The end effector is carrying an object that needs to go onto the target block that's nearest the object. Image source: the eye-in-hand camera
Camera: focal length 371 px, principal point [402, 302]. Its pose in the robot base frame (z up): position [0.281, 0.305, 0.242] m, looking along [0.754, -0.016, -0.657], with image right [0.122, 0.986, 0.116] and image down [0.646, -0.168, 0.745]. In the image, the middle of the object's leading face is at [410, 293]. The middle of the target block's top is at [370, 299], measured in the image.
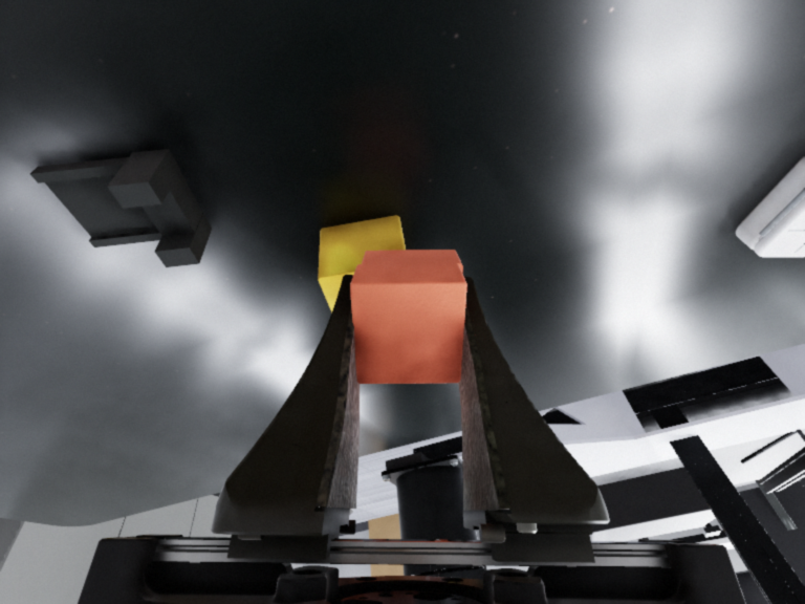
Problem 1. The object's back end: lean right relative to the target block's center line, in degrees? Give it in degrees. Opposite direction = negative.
-5
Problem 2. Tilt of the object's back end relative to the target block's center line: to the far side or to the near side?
near side
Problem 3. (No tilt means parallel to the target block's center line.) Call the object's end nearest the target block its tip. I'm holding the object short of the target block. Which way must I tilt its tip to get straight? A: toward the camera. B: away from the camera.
A
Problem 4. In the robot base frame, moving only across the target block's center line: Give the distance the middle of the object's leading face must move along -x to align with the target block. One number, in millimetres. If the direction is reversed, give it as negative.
-9
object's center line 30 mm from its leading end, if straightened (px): [422, 361]
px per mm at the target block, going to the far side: 1.6
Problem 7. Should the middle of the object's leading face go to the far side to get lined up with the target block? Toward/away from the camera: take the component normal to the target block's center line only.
yes
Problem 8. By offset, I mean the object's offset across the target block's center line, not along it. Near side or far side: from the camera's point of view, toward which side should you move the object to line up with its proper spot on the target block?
Far side
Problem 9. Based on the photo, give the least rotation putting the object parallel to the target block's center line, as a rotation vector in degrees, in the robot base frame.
[-3, 25, 0]
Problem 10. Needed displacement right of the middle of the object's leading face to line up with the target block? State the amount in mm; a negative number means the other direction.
-16
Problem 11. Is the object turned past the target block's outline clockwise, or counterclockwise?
clockwise
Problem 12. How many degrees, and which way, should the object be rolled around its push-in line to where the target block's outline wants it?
8° counterclockwise.
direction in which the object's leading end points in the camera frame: [0.00, -0.41, 0.91]
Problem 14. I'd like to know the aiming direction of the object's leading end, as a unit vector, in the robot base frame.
[0.42, 0.05, -0.91]
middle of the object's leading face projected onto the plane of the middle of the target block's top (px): [407, 277]
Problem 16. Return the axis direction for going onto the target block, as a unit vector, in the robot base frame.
[0.00, 0.00, -1.00]
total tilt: 25°
